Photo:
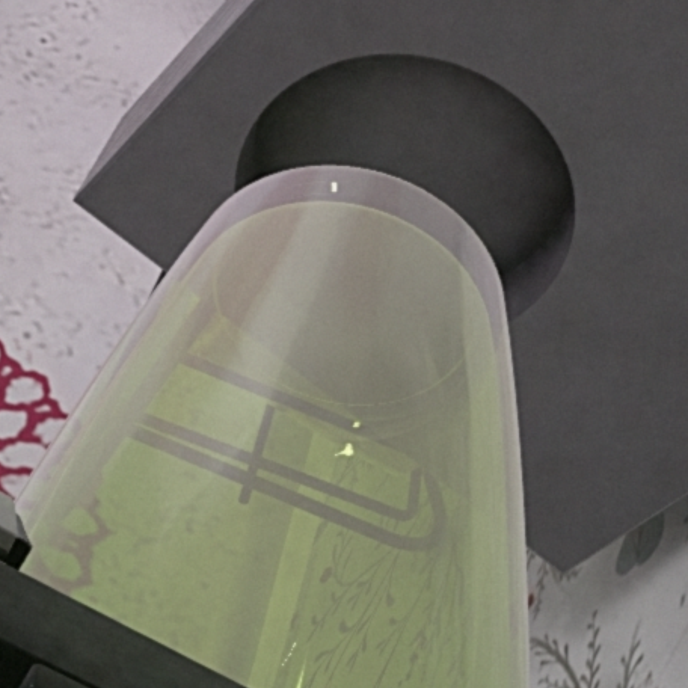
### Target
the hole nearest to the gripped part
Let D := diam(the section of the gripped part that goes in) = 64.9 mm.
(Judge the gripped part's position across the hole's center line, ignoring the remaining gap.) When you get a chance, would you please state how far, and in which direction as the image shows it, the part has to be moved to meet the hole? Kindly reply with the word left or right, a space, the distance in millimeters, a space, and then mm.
right 6.6 mm
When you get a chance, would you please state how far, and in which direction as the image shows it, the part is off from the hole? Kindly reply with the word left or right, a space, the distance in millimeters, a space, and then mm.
left 6.6 mm
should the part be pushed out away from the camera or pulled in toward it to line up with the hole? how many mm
pulled in toward the camera, 3.7 mm
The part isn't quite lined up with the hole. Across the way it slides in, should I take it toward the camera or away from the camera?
toward
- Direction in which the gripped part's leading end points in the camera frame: [0.16, -0.57, 0.81]
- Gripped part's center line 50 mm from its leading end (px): (297, 479)
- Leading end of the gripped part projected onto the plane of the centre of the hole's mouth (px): (366, 216)
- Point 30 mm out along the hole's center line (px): (382, 294)
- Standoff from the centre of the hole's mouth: 28.8 mm
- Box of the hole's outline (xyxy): [235, 53, 575, 346]
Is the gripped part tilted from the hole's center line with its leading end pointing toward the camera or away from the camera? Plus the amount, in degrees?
0°
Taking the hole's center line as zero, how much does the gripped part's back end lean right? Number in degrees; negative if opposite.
0
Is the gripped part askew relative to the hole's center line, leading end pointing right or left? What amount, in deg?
0°
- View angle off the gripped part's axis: 37°
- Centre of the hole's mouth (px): (402, 209)
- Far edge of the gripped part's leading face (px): (317, 412)
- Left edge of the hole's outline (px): (236, 168)
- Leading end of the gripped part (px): (345, 297)
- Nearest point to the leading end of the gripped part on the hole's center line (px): (383, 291)
